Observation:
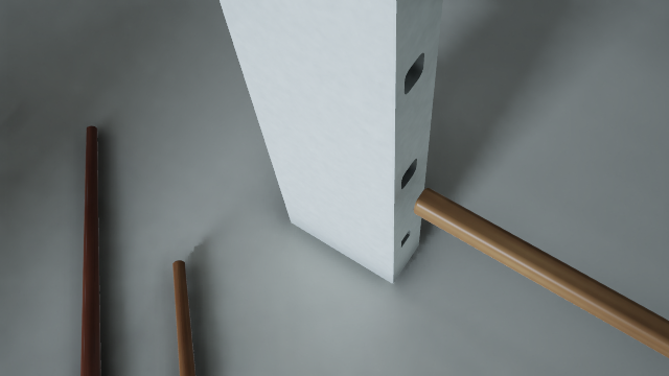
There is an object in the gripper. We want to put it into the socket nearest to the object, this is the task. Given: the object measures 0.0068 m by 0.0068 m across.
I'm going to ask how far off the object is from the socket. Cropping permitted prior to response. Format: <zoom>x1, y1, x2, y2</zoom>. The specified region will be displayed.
<zoom>330, 100, 510, 280</zoom>
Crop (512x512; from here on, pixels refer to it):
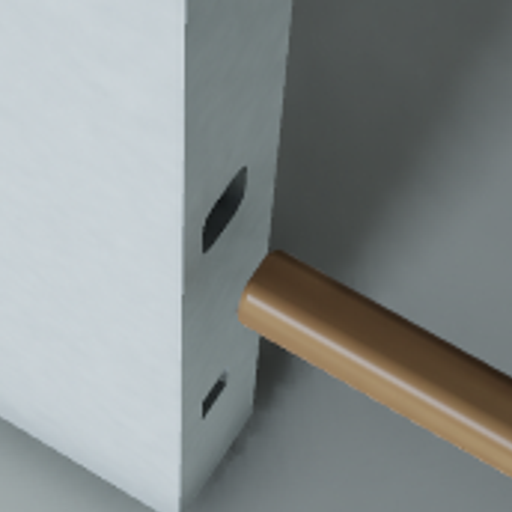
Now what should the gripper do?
Swing the object's rear end 4° to the near side, pivoting on its leading end. Roll it 2° counterclockwise, as seen from its rear end. Shift the object 5 mm toward the top of the picture and 1 mm to the far side. Then slide it straight in.
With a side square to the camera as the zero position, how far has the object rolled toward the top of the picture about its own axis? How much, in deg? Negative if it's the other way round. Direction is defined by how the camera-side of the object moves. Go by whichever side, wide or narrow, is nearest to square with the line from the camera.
27
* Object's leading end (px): (252, 282)
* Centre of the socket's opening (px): (224, 210)
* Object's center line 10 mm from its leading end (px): (348, 335)
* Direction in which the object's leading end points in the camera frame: [-0.84, -0.49, 0.25]
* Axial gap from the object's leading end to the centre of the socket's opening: 6 mm
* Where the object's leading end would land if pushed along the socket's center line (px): (198, 252)
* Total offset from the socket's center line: 5 mm
